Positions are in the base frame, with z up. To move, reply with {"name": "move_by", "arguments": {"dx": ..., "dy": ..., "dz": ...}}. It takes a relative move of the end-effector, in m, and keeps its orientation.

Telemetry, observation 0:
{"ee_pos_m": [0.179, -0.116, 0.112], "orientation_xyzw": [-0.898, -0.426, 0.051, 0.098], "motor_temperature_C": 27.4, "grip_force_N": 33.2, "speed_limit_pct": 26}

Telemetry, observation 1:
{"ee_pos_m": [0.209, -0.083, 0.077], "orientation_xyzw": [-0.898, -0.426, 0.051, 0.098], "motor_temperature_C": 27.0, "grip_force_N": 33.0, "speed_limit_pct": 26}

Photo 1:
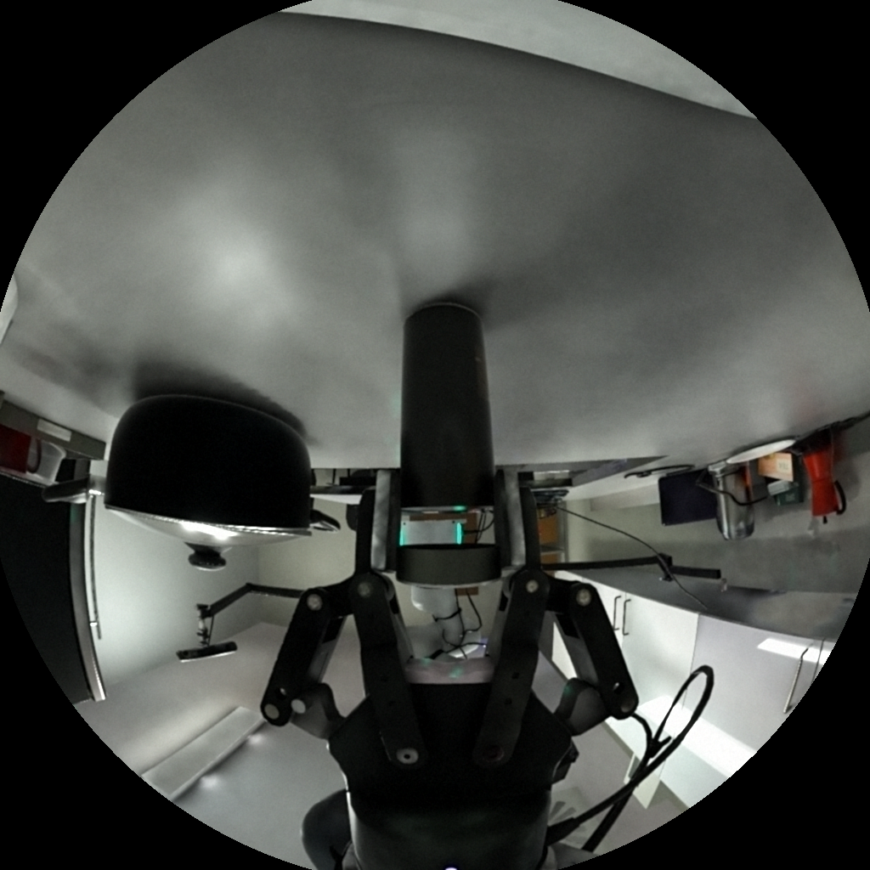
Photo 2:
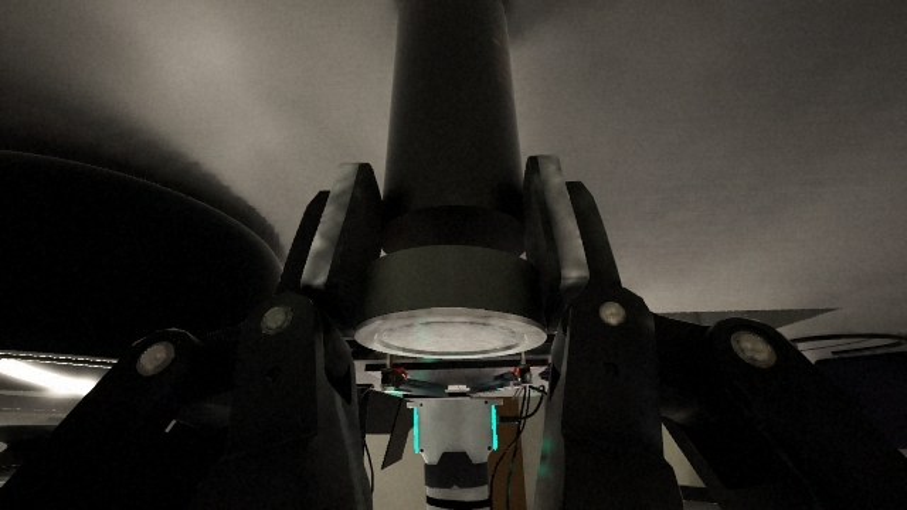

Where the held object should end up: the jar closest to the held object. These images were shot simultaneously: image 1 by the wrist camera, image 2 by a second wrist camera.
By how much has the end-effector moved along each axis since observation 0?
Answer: [0.030, 0.033, -0.035]
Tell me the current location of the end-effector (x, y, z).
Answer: [0.209, -0.083, 0.077]
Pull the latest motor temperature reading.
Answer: 27.0 C
